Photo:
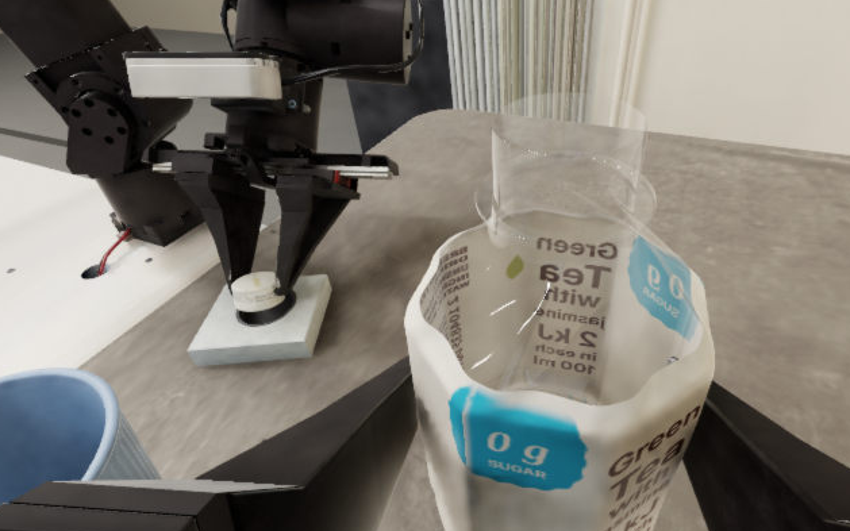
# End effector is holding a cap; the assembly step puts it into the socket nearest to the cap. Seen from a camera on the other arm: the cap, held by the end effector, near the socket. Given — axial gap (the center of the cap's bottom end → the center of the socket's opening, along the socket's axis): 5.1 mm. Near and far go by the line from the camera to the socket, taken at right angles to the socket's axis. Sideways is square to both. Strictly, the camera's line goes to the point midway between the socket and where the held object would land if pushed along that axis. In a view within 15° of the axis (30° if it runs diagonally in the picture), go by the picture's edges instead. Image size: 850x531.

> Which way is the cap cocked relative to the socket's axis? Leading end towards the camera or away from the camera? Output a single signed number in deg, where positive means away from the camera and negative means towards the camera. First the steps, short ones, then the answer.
Leading end at [260, 300]
10 mm back along its center line: [258, 287]
If it were straight, that would be at [255, 289]
The difference has a component of 1.7 px away from the camera
At about 0.89 px/mm, that's 1.7 / 0.89 = 1.9 mm
Its tail end leans asin(1.9 / 10) = 11° that way, so its leading end points towards the camera
=> -11
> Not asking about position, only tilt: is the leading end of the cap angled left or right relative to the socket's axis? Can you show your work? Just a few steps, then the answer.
Leading end at [260, 300]
10 mm back along its center line: [258, 287]
If it were straight, that would be at [255, 289]
The difference has a component of 3.4 px right
At about 1.71 px/mm, that's 3.4 / 1.71 = 2.0 mm
Its tail end leans asin(2.0 / 10) = 12° that way, so its leading end points left
=> Left
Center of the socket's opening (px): [266, 305]
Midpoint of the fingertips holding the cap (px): [260, 295]
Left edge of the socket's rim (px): [239, 317]
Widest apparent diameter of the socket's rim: 58 px
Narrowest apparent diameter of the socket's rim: 32 px
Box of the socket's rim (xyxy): [239, 288, 293, 324]
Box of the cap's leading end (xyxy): [235, 290, 284, 311]
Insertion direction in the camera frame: [0.03, 0.81, 0.59]
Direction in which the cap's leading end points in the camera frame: [-0.02, 0.94, 0.35]
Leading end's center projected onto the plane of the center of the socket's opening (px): [263, 306]
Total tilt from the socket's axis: 16 degrees
